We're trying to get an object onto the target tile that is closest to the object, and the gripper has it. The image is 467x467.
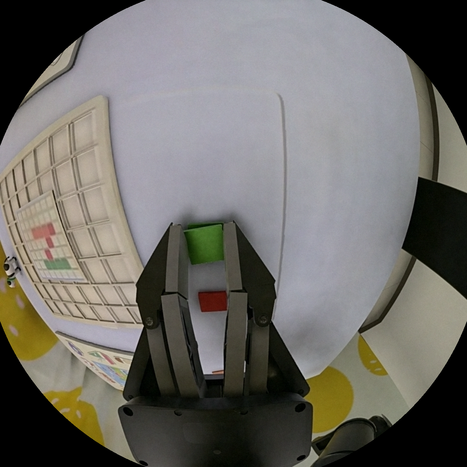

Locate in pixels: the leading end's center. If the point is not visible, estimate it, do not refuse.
(205, 244)
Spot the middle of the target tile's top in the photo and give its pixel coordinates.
(206, 240)
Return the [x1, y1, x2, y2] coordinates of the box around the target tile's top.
[187, 222, 224, 256]
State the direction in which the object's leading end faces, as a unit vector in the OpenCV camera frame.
[-0.11, -0.43, 0.90]
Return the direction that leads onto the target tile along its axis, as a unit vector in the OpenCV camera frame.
[-0.12, -0.40, 0.91]
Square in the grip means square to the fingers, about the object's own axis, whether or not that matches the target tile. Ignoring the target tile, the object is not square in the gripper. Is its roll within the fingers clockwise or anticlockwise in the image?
Anticlockwise
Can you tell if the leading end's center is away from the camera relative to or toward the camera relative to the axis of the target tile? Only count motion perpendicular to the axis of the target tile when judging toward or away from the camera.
toward
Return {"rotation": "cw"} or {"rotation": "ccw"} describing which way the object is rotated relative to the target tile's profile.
{"rotation": "ccw"}
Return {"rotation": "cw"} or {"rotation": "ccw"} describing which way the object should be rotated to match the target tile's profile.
{"rotation": "cw"}
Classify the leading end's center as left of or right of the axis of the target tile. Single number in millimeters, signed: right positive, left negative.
-1
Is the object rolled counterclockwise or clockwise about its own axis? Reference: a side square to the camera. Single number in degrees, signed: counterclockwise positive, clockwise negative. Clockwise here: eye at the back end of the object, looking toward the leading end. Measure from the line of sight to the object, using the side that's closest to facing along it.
+16
